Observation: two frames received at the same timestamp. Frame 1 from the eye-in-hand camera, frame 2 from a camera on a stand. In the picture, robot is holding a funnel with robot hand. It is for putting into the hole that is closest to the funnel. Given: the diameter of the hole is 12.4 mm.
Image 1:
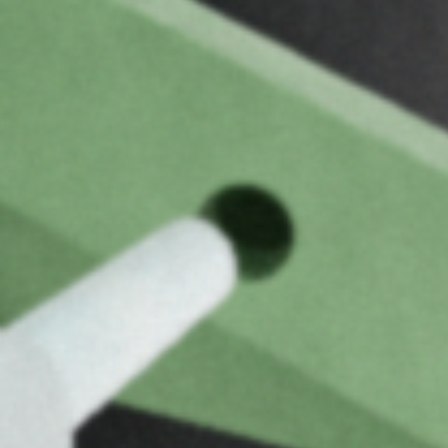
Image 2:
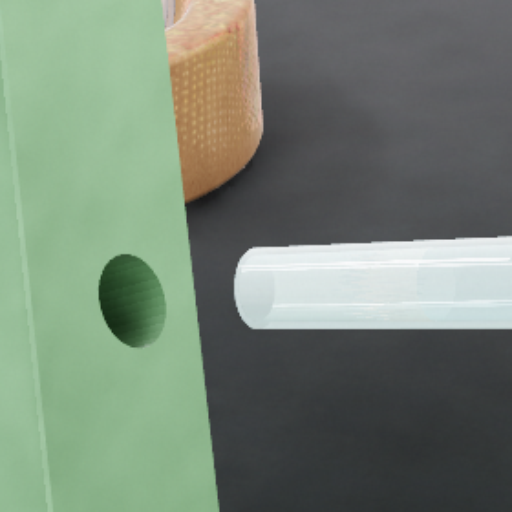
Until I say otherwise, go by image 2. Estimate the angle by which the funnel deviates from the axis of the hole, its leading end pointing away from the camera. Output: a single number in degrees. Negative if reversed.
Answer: -6
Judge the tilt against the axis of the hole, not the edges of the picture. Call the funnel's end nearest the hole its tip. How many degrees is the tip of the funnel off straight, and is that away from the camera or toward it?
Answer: 6°, toward the camera
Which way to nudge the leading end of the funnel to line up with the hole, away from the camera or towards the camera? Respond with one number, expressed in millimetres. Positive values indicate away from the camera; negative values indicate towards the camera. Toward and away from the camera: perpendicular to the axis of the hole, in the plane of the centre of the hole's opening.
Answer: 1.4
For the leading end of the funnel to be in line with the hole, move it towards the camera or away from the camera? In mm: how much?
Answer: 1.4 mm away
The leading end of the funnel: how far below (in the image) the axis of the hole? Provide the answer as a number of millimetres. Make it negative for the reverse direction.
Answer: 2.6
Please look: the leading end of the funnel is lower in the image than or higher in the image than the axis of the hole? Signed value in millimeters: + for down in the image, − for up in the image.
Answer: 2.6
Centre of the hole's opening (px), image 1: (244, 232)
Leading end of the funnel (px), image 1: (193, 262)
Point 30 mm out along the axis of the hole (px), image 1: (200, 301)
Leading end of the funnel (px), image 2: (257, 288)
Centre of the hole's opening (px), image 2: (132, 301)
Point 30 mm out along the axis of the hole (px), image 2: (304, 253)
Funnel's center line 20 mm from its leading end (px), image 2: (393, 285)
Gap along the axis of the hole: 22.2 mm
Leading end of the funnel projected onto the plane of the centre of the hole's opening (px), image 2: (130, 322)
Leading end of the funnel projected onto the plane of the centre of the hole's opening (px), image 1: (226, 216)
